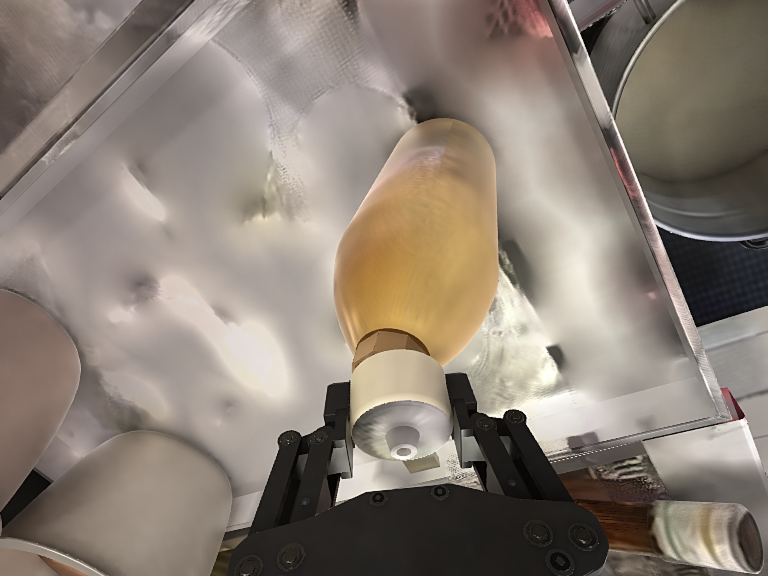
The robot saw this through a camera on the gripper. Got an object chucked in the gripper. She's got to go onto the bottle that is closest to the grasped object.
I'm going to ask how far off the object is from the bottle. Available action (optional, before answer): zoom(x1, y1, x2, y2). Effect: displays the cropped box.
zoom(280, 320, 480, 520)
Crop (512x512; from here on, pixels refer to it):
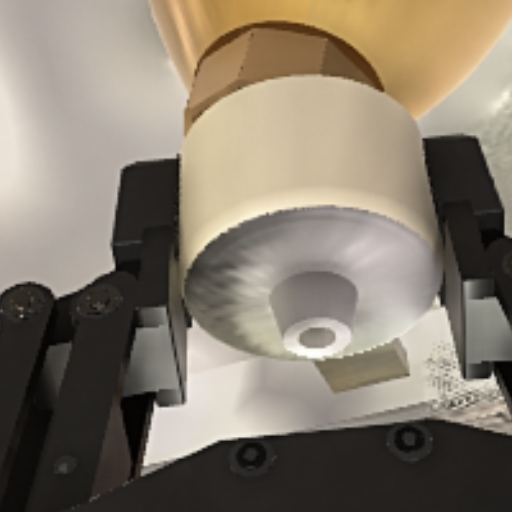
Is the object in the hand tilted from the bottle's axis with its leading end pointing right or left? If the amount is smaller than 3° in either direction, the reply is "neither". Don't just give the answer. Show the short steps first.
Leading end at x=301, y=156
30 mm back along its center line: x=315, y=331
If it were straight, that would be at x=266, y=318
The difference has a component of 51.9 px right
At about 7.71 px/mm, that's 51.9 / 7.71 = 6.7 mm
Its tail end leans asin(6.7 / 30) = 13° that way, so its leading end points left
So: left
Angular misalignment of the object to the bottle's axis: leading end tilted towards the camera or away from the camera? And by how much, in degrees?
towards, 2°
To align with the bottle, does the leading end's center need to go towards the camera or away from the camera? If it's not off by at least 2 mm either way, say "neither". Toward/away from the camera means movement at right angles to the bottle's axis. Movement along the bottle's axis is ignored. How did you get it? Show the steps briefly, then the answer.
Leading end at x=301, y=156, bottle at x=273, y=154
Gap along the axis ≈ 5.8 mm
Pushed straight on, it lands at x=307, y=130
Its miss has a component of 32.0 px towards the camera
Scale that way ≈ 4.63 px/mm
Offset = 32.0 / 4.63 = 6.9 mm
So: away
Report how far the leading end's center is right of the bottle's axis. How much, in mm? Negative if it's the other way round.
4.3
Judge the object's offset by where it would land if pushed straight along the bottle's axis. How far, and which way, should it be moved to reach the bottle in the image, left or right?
4.3 mm left
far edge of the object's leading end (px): x=281, y=233
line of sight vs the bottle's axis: 45°
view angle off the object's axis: 49°
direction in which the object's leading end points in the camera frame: [-0.04, -0.60, 0.80]
